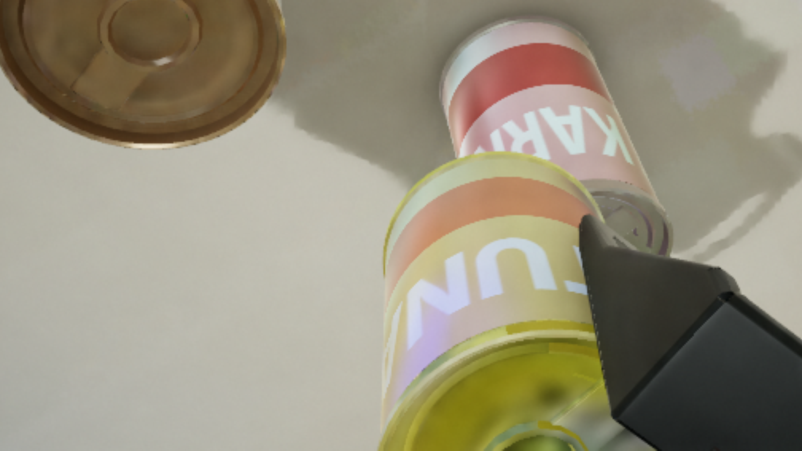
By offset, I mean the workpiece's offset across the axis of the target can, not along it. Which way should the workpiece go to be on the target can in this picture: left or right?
right

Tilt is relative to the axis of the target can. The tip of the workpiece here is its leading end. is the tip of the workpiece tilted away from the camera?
yes

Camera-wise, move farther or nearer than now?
Farther

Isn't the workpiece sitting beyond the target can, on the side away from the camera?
No

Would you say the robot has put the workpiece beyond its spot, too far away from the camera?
No
